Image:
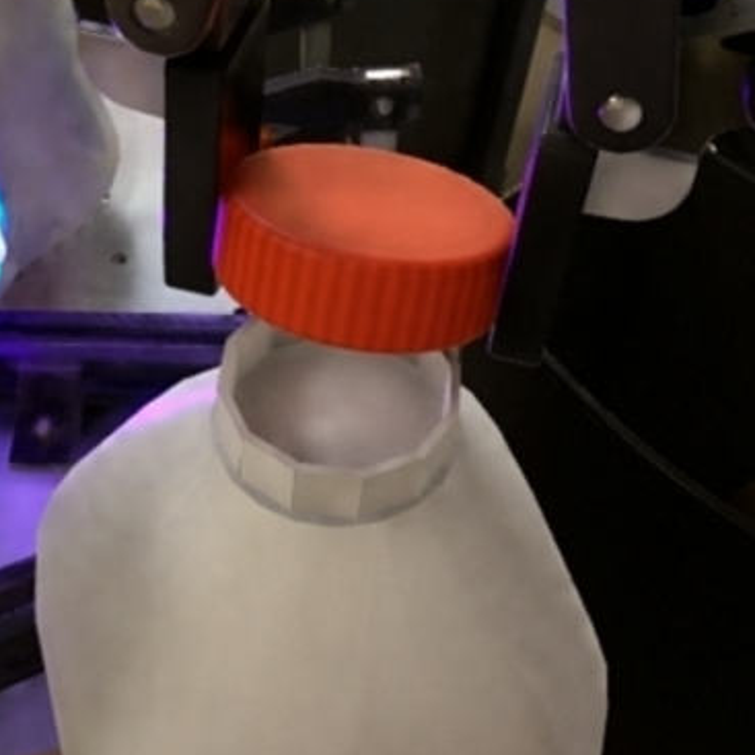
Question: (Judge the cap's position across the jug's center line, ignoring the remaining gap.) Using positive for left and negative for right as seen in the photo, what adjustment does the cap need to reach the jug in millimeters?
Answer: +0.9 mm
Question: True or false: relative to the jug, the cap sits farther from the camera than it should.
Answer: True
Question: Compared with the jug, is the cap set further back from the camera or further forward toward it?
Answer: Further back
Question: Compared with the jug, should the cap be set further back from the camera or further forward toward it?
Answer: Further forward
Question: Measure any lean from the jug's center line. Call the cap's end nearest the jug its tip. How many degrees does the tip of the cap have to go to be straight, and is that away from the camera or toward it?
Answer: 19°, away from the camera
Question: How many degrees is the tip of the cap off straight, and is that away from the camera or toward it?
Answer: 19°, toward the camera
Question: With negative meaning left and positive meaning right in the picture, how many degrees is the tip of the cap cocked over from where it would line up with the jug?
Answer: -3°
